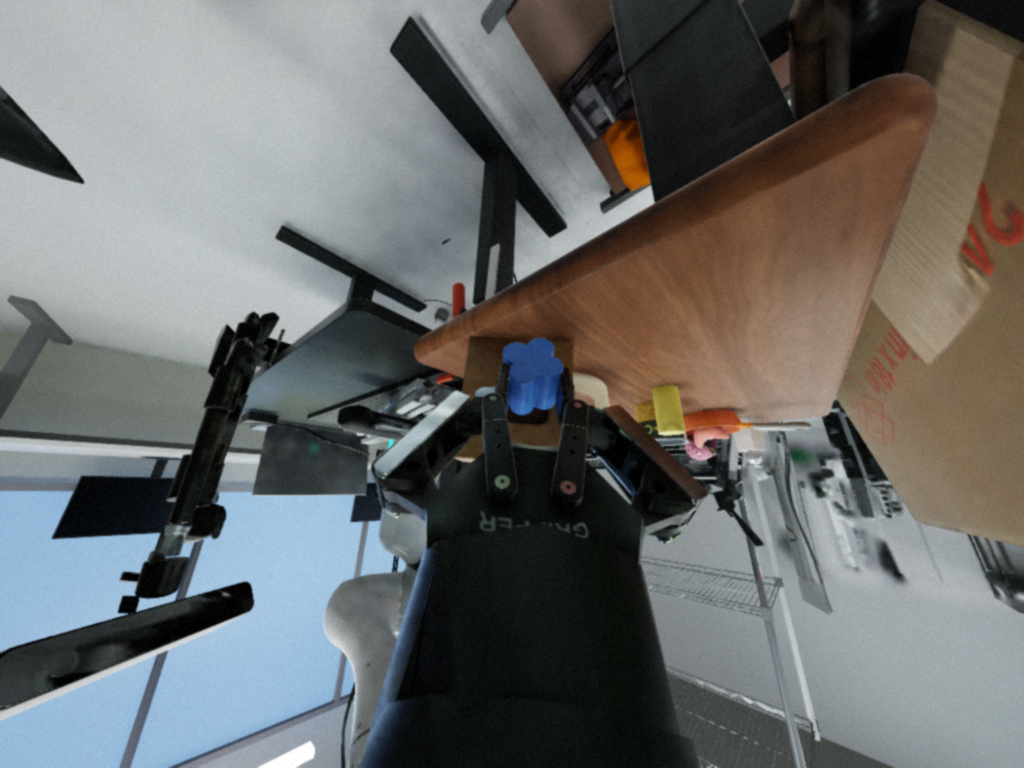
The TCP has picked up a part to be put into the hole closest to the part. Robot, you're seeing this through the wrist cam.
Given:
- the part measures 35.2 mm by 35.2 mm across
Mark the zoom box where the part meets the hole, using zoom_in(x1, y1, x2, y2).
zoom_in(470, 310, 590, 430)
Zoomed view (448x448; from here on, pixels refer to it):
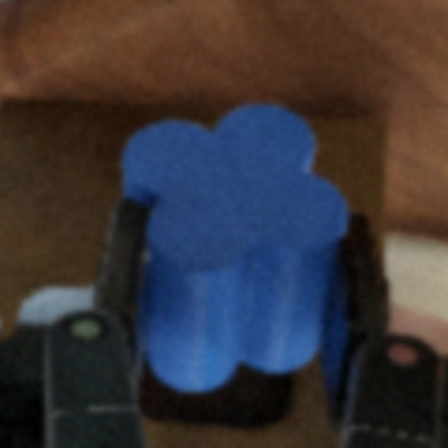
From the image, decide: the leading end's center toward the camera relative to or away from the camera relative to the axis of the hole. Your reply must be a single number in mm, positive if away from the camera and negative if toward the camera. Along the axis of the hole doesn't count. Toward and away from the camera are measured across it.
-0.1
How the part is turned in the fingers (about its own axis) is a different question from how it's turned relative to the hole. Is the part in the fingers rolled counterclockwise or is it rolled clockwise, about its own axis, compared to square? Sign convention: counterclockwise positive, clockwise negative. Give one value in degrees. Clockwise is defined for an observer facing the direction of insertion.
20
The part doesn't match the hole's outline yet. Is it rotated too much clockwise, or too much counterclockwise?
It's rotated too much counterclockwise.
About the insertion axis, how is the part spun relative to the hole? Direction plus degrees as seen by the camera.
CCW 20°
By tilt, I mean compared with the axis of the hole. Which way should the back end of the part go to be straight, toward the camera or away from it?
Toward the camera, by 17°.
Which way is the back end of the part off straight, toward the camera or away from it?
Away from the camera, by 17°.
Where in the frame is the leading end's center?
(221, 310)
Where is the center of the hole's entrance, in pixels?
(210, 335)
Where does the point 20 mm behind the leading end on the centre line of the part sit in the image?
(227, 250)
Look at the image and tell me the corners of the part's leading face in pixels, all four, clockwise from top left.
(116, 261), (275, 227), (333, 362), (160, 403)
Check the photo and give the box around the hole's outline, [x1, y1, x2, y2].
[110, 243, 306, 433]
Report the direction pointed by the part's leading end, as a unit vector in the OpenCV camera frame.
[-0.01, 0.59, 0.81]
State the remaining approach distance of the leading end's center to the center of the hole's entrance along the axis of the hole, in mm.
Unclear from this far: roughly 14 to 39 mm. A closer look would settle it.
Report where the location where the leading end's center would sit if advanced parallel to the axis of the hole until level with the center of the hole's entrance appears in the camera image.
(218, 336)
